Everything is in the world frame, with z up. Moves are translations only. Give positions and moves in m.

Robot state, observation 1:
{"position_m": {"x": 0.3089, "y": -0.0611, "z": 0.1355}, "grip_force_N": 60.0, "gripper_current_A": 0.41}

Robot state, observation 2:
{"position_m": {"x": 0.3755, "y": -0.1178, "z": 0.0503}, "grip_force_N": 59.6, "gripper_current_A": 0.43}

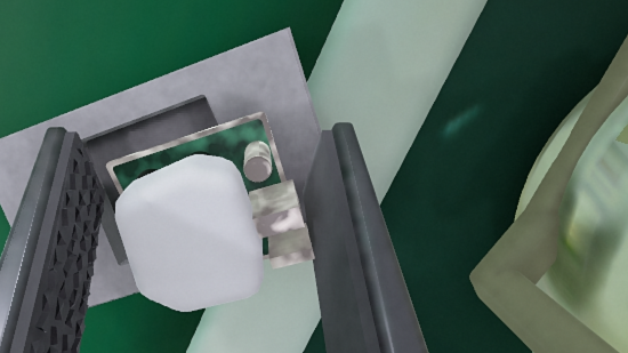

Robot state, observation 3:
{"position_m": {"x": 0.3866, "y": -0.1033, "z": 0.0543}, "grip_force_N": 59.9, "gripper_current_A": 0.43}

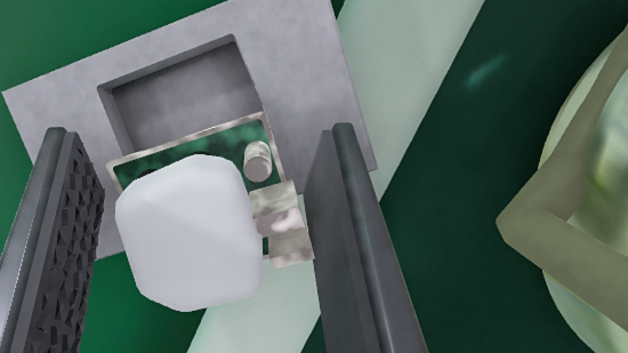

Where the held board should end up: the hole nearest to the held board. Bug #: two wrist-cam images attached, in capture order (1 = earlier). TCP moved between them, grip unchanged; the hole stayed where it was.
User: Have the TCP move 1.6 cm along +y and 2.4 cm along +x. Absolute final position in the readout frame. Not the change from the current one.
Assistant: {"x": 0.4106, "y": -0.0873, "z": 0.0543}
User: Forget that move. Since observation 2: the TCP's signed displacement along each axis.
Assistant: {"x": 0.0111, "y": 0.0145, "z": 0.0040}
